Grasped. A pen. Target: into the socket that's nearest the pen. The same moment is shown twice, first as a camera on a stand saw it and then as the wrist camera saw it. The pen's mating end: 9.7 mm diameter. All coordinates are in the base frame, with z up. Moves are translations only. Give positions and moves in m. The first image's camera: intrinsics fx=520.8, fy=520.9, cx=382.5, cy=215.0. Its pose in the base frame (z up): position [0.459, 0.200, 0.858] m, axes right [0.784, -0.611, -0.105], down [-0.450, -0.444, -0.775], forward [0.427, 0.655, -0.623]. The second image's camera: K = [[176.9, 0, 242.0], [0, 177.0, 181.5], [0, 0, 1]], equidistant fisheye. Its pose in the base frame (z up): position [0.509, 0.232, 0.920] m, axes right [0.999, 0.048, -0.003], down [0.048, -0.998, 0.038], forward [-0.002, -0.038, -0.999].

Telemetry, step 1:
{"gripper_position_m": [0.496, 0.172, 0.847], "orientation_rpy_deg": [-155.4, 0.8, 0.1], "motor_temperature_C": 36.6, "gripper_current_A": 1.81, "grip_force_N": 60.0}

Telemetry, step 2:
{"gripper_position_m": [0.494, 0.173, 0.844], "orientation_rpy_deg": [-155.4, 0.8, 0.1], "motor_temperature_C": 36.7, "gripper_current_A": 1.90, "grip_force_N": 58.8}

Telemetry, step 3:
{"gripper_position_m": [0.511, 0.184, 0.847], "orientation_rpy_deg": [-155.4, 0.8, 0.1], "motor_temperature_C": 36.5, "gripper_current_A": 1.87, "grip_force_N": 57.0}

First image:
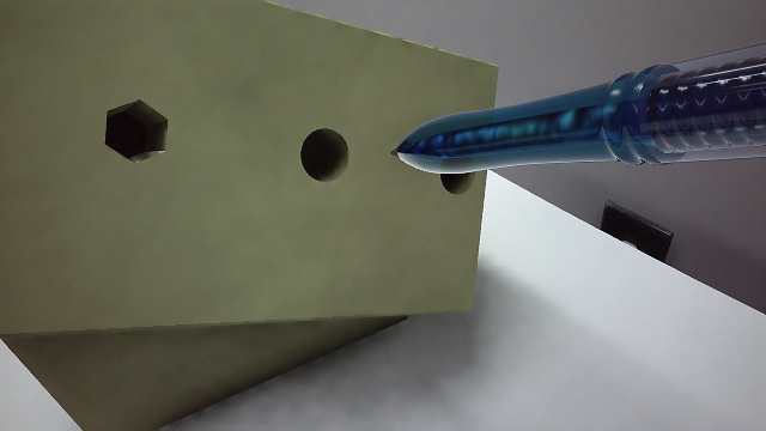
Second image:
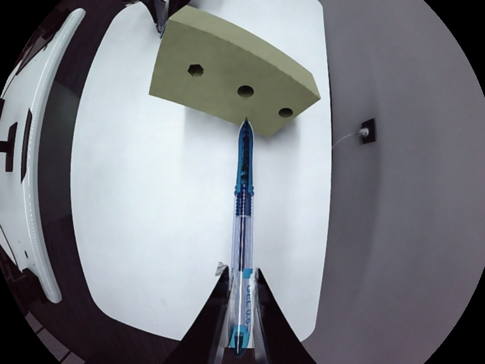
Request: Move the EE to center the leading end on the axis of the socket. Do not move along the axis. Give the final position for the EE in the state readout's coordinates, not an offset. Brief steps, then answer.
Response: Now at [0.511, 0.184, 0.847]
Move by [-0.002, 0.000, 0.000]
x: 0.511 - 0.002 = 0.509
y: 0.184 + 0.000 = 0.184
z: 0.847 + 0.000 = 0.847
Answer: [0.509, 0.184, 0.847]
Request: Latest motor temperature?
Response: 36.5 C
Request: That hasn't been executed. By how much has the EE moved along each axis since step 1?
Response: [0.015, 0.012, 0.000]
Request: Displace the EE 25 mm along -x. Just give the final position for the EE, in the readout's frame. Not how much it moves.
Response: [0.486, 0.184, 0.847]
